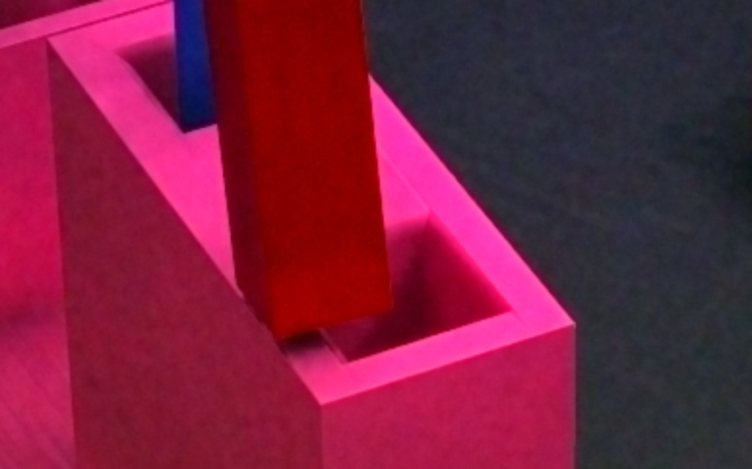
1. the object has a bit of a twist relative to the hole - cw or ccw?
cw

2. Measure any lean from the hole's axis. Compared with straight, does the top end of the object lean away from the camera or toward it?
away

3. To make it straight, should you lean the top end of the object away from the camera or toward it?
toward

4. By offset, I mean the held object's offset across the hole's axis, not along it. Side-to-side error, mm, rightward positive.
-8.8 mm

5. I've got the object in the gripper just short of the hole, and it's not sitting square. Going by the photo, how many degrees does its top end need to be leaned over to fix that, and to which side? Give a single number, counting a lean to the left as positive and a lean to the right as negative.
-3.8°

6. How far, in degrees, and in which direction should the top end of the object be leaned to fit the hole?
3.8° to the right

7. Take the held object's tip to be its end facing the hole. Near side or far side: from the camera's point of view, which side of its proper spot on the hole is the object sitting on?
Near side
